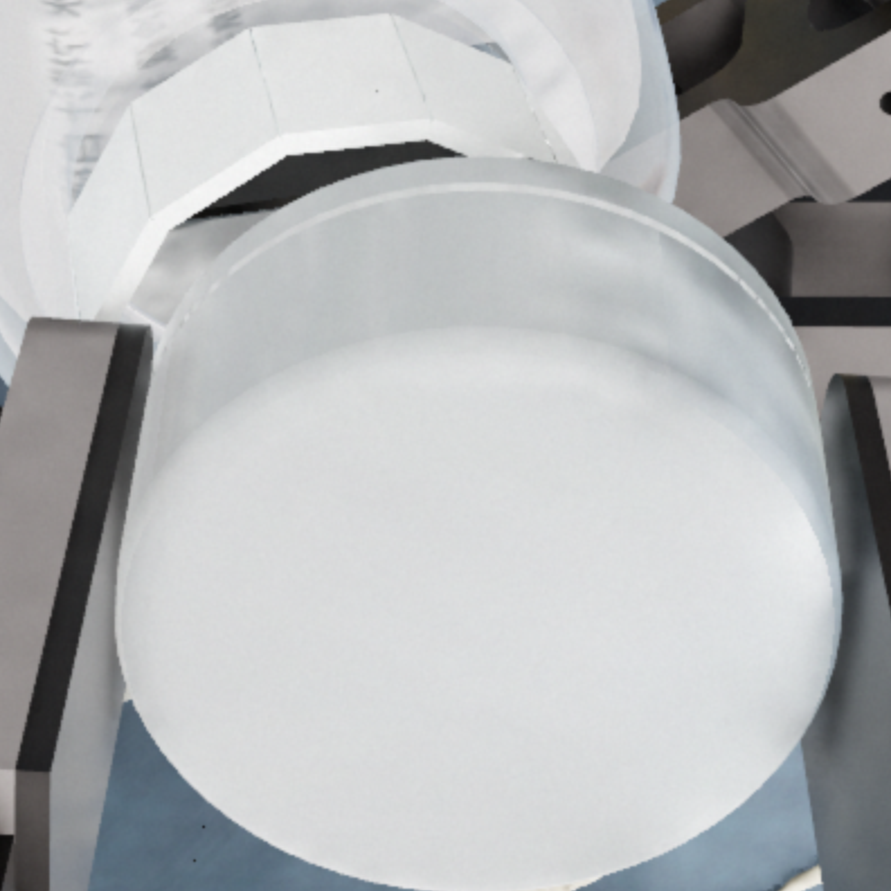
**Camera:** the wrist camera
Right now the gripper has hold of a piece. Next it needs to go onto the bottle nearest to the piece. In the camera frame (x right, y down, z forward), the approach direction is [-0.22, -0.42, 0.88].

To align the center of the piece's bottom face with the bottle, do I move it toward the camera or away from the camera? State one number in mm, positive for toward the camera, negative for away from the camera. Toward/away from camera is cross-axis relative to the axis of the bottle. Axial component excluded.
3.2

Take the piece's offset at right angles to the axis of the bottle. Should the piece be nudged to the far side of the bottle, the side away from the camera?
No

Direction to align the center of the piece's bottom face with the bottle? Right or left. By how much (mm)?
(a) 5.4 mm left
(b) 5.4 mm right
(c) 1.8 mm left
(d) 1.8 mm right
a

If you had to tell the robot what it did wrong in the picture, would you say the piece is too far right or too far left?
I'd say it's too far right.

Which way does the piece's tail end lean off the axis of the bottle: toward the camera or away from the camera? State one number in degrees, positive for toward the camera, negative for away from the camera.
-1

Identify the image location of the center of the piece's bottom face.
x=480, y=436

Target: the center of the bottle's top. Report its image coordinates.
x=366, y=368

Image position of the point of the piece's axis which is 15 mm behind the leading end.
x=480, y=607

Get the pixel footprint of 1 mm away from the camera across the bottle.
13.4

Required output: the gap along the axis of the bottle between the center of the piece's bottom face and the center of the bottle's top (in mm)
5.9 mm

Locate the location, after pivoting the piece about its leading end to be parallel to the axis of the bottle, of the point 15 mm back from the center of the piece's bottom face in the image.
x=533, y=590
